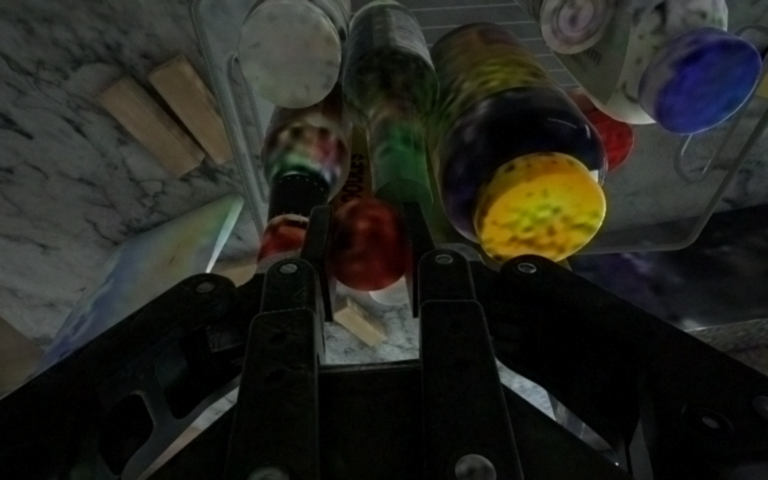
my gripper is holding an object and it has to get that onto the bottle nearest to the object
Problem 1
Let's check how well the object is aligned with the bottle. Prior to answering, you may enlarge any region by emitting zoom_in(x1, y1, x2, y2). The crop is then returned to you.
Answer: zoom_in(250, 120, 470, 340)
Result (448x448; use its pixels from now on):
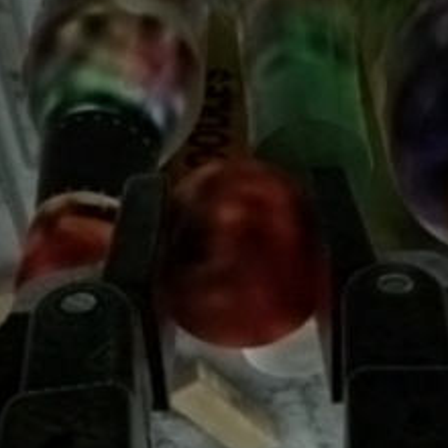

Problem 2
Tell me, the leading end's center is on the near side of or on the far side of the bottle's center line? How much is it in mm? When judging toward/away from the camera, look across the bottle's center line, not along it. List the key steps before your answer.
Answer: Leading end at (238, 221), bottle at (311, 171)
Gap along the axis ≈ 9.7 mm
Pushed straight on, it lands at (237, 185)
Its miss has a component of 9.0 px to the far side
Scale that way ≈ 4.55 px/mm
Offset = 9.0 / 4.55 = 2.0 mm
Final answer: far side, 2.0 mm

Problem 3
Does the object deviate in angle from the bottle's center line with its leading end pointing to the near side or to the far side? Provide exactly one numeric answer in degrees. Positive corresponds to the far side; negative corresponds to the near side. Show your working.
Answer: If it were straight, the object would be seen about 41° from end-on
It's seen about 36° from end-on
Its tail end leans 41 - 36 = 5° to the near side, so its leading end points to the far side
Final answer: 5

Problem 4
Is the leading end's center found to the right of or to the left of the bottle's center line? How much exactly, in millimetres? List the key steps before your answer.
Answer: Leading end at (238, 221), bottle at (311, 171)
Gap along the axis ≈ 9.7 mm
Pushed straight on, it lands at (237, 185)
Its miss has a component of 74.3 px left
Scale that way ≈ 5.75 px/mm
Offset = 74.3 / 5.75 = 12.9 mm
Final answer: left, 12.9 mm

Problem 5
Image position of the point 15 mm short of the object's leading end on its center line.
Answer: (240, 278)

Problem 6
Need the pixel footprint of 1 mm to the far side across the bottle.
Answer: 4.6

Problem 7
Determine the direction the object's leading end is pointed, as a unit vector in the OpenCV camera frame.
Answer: [-0.05, -0.60, 0.80]
